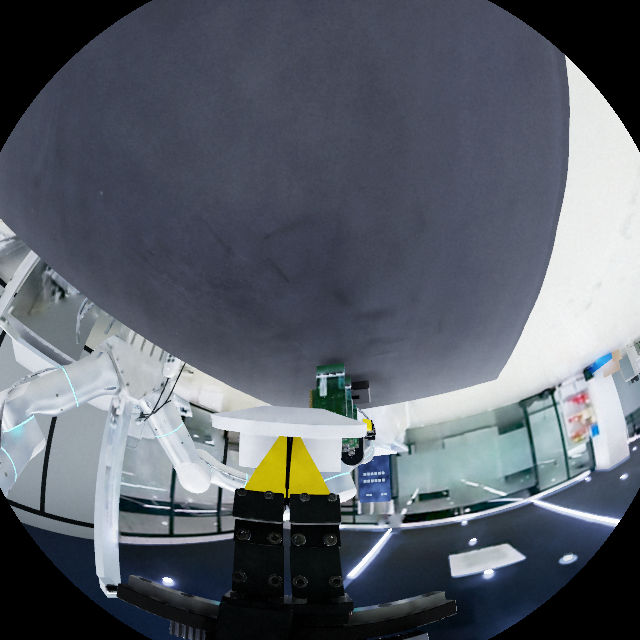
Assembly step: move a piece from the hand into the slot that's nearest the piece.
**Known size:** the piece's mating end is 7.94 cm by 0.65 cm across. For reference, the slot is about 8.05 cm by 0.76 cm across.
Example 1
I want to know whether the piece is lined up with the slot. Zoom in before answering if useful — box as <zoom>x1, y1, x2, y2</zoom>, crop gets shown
<zoom>90, 220, 420, 550</zoom>
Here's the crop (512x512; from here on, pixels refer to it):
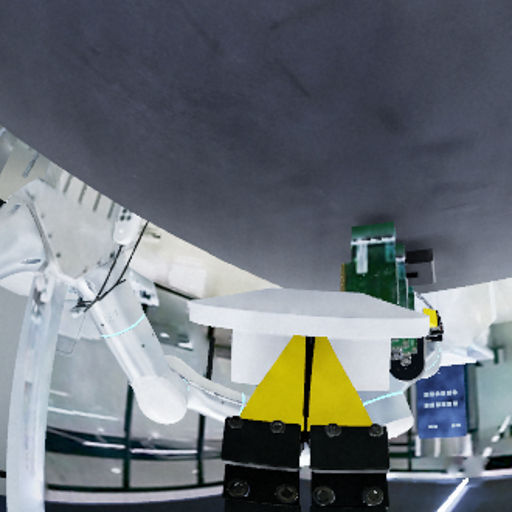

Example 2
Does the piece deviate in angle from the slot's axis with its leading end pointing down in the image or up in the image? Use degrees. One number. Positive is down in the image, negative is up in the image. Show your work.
Leading end at (316, 294)
50 mm back along its center line: (315, 297)
If it were straight, that would be at (293, 300)
The difference has a component of 4.8 px up in the image
At about 1.28 px/mm, that's 4.8 / 1.28 = 3.8 mm
Its back end leans asin(3.8 / 50) = 4° that way, so its leading end points down in the image
Answer: 4

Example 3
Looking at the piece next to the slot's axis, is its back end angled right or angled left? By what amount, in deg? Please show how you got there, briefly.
Leading end at (316, 294)
50 mm back along its center line: (315, 297)
If it were straight, that would be at (293, 300)
The difference has a component of 20.6 px right
At about 1.23 px/mm, that's 20.6 / 1.23 = 16.7 mm
Its back end leans asin(16.7 / 50) = 20° that way, so its leading end points left
Answer: right, 20°

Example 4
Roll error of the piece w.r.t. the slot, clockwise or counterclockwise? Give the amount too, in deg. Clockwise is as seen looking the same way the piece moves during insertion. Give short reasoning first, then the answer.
Across its leading end, its midline runs from (277, 291) to (355, 296)
Matched to the slot, that would run from (277, 296) to (355, 291)
So it's rolled about 7° clockwise
Answer: clockwise, 7°
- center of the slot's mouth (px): (389, 277)
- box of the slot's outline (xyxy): [361, 271, 418, 282]
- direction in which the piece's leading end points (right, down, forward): [-0.09, 0.31, 0.95]
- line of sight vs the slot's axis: 11°

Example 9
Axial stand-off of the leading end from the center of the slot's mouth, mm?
Unclear when looking along the axis: about 176 to 232 mm. A side view would help.
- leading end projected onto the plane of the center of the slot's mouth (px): (369, 277)
